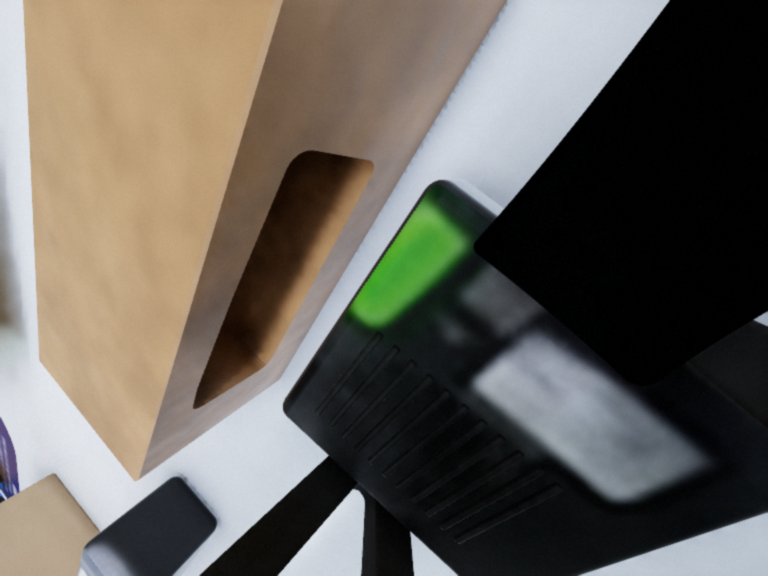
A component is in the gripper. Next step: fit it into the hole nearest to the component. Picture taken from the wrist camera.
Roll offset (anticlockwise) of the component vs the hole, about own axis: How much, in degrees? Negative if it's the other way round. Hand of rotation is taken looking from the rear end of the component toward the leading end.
-0.4
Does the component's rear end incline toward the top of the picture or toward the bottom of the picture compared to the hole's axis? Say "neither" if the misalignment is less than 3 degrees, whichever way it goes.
neither
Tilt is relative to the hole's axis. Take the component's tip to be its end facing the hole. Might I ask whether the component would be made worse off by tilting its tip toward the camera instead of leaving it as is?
Yes
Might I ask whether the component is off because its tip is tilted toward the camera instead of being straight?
Yes
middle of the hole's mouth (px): [275, 299]
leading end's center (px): [356, 303]
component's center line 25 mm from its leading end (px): [439, 373]
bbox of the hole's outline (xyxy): [186, 146, 379, 416]
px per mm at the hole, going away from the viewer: 1.7
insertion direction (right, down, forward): [-0.74, -0.65, 0.18]
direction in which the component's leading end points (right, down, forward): [-0.77, -0.63, 0.12]
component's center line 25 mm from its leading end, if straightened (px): [437, 376]
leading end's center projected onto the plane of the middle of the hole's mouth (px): [309, 261]
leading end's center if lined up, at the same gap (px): [320, 343]
